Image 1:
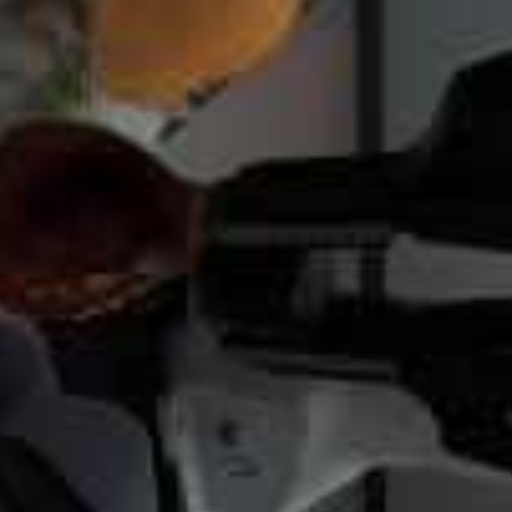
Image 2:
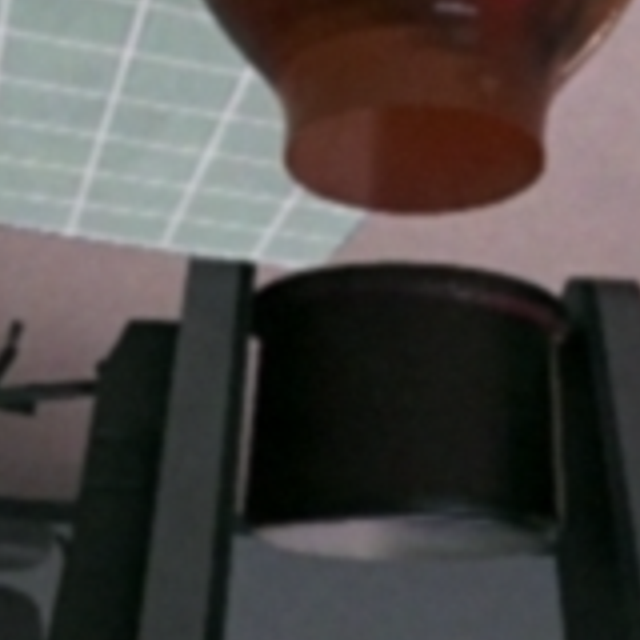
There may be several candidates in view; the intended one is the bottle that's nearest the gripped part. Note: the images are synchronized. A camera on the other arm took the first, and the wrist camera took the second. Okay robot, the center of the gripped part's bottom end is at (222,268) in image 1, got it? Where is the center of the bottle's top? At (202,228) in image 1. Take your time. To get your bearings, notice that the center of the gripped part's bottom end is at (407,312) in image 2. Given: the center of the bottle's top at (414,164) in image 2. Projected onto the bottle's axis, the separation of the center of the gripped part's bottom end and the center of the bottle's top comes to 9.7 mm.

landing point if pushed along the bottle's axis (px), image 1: (182,265)
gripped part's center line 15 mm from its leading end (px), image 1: (289,275)
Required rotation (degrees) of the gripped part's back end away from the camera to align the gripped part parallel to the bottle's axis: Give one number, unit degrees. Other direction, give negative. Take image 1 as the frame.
2
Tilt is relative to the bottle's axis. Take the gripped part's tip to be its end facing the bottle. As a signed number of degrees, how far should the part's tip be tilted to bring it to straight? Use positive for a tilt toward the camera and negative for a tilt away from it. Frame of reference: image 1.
+2°
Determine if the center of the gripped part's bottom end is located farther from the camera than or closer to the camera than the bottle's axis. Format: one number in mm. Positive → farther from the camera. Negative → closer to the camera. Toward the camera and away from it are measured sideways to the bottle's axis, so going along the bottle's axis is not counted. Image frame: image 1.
-10.7
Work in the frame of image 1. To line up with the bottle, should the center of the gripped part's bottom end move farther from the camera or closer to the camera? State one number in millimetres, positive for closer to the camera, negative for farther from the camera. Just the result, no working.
-10.7
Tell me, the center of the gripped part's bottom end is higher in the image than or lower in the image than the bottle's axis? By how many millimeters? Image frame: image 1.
10.5 mm lower
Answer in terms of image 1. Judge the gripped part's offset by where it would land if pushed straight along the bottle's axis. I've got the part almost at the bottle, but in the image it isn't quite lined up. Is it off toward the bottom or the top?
bottom
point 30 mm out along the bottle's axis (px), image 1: (333,236)
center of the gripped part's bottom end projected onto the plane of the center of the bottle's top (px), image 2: (408,221)
